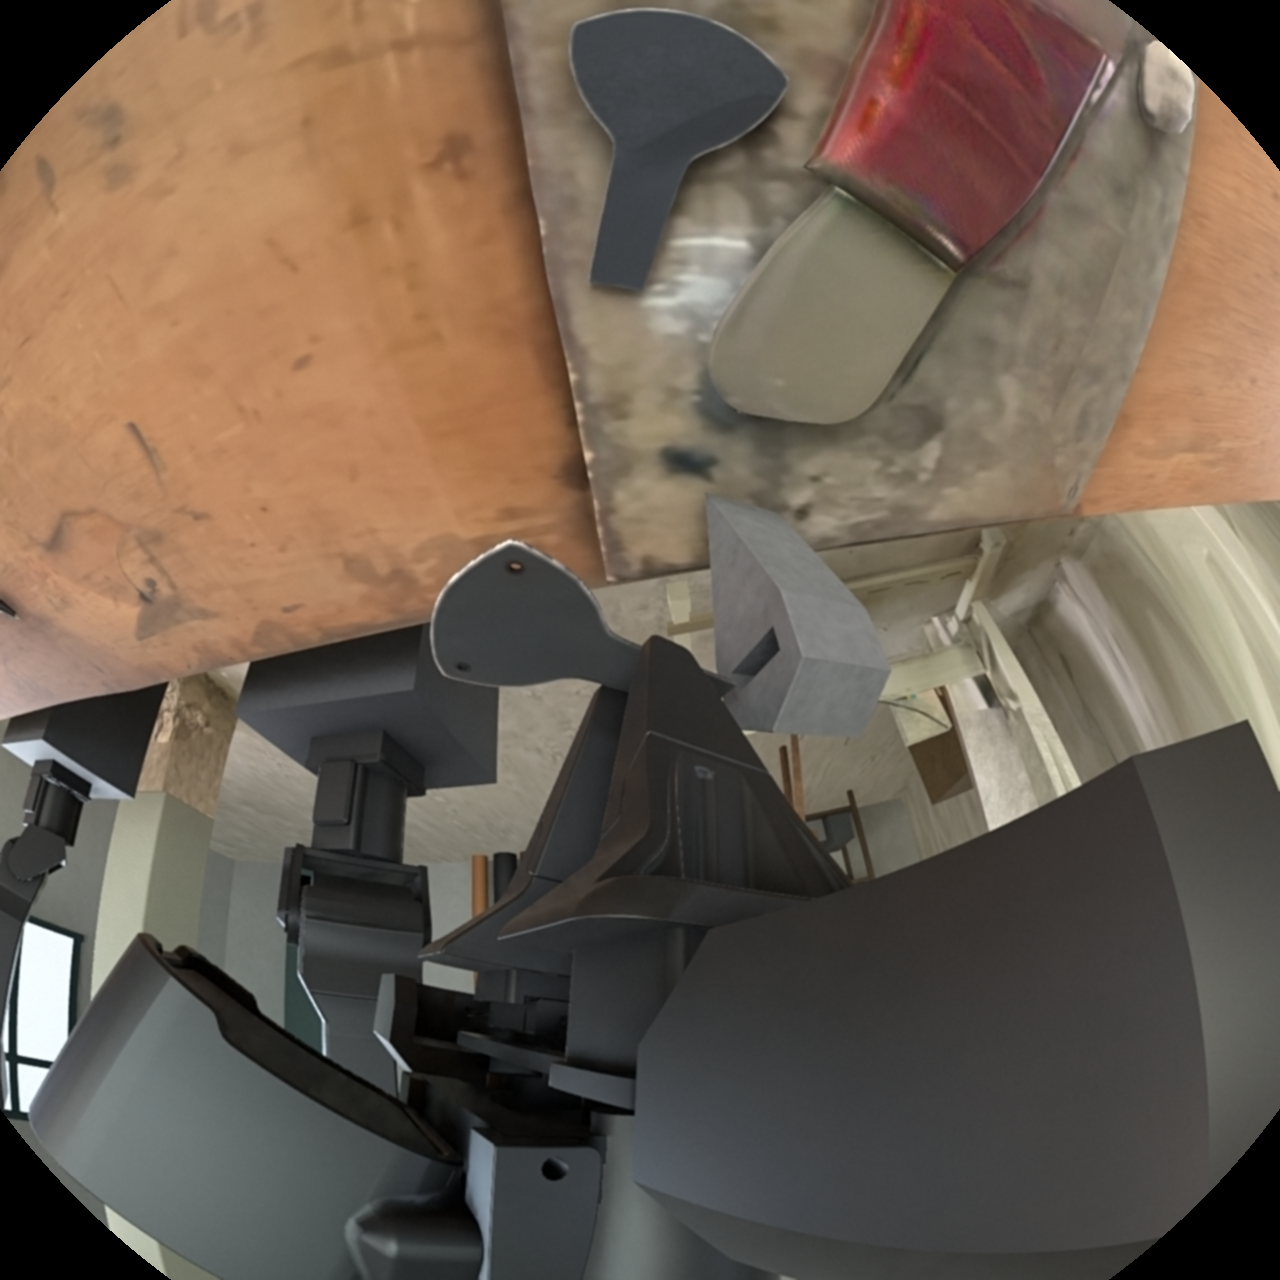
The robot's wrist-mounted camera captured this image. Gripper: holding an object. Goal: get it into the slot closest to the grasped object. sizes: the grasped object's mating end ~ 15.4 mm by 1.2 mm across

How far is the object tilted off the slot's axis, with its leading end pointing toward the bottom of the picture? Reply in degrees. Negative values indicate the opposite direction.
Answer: +9
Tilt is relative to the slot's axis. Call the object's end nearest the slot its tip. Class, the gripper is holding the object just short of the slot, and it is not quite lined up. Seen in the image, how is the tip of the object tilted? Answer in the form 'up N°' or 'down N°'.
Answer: down 9°
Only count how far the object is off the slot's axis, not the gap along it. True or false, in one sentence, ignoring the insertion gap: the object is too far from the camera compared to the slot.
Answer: True, it is too far from the camera.
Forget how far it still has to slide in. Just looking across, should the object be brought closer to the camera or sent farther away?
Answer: closer
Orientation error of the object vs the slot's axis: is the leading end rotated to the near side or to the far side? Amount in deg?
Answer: 4° to the far side
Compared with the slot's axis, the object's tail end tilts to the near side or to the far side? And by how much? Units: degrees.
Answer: 4° to the near side
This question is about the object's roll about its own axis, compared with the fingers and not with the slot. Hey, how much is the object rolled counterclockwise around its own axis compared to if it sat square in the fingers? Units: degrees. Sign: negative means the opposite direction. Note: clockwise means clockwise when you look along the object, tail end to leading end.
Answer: 0
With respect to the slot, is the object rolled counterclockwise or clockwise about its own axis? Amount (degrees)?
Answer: 0°
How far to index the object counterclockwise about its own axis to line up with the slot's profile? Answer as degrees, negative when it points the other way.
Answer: 0
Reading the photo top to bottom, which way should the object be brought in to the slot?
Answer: Toward the top
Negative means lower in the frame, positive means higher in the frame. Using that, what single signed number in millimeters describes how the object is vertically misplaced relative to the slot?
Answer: -9.9 mm
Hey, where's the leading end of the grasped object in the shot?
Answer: (720, 697)
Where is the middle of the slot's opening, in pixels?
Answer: (754, 662)
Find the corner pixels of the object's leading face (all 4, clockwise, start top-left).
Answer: (703, 708), (737, 681), (737, 685), (704, 712)
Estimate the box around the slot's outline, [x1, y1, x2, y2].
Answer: [730, 625, 780, 696]
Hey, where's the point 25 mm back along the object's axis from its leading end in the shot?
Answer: (635, 670)
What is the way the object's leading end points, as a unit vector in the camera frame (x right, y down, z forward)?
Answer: [0.87, 0.30, 0.40]
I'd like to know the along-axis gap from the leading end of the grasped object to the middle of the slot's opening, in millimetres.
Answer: 5.0
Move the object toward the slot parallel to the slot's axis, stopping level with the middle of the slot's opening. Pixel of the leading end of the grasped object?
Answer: (736, 699)
